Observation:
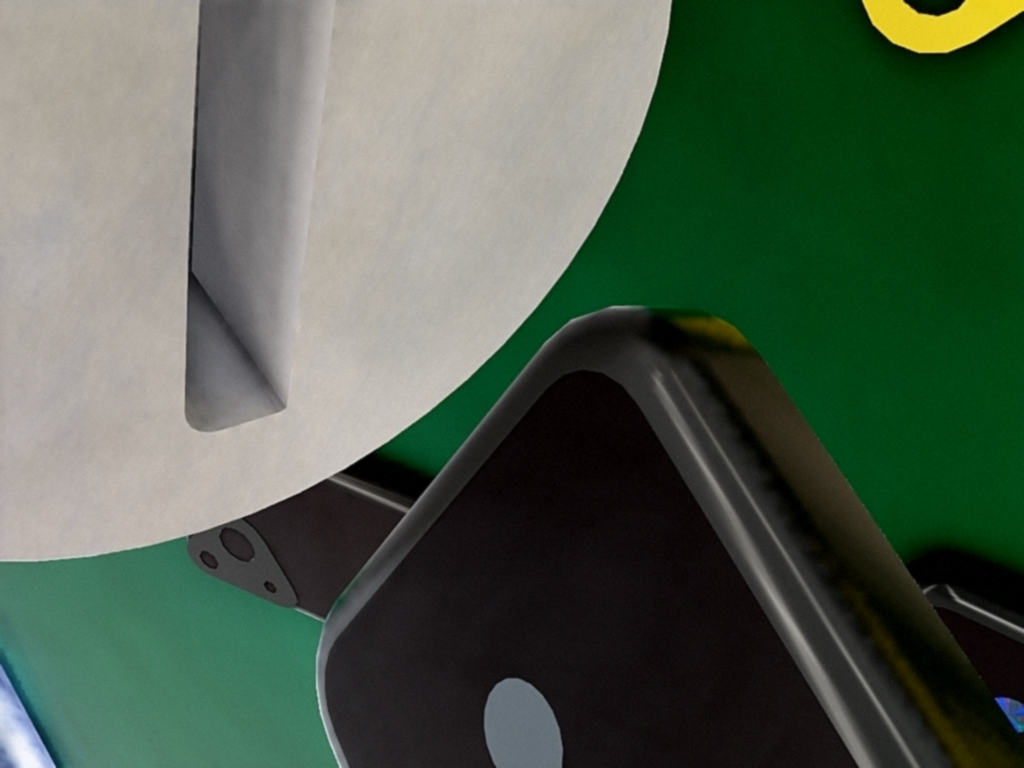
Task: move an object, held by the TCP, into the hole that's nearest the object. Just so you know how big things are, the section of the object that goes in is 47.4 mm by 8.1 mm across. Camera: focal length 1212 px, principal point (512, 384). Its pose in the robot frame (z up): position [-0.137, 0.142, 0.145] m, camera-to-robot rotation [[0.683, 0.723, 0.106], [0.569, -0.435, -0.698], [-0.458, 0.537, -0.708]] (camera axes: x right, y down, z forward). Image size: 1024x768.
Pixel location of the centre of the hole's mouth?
(253, 191)
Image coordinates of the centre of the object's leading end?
(456, 477)
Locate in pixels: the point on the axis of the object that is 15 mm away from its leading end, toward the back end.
(554, 668)
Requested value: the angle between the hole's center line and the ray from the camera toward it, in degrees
45°
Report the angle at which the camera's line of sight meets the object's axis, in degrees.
67°
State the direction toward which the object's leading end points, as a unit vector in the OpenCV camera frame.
[-0.44, -0.79, 0.43]
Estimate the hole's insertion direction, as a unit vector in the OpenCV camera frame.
[-0.56, -0.66, 0.51]
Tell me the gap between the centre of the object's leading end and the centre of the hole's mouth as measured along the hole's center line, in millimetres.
22.4 mm
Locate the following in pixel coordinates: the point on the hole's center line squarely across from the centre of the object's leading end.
(415, 399)
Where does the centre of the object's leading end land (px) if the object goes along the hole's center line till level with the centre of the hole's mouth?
(305, 280)
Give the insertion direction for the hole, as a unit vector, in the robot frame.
[-0.80, -0.39, -0.46]
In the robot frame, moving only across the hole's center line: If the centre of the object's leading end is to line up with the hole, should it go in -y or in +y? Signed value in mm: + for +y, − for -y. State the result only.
7.8
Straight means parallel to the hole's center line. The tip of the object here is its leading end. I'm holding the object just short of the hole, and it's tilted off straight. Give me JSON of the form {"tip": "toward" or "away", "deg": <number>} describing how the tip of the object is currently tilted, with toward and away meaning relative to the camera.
{"tip": "toward", "deg": 6}
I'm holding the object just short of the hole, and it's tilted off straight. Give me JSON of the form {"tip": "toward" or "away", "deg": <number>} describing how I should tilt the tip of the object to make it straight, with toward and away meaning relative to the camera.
{"tip": "away", "deg": 6}
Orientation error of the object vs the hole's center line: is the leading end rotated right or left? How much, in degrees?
Right, 10°
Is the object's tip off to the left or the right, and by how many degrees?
The right, 10°
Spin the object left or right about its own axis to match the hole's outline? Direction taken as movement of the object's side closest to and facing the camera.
Left
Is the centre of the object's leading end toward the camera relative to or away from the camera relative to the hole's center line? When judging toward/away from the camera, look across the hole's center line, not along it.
Away
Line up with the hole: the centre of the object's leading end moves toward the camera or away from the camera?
Toward
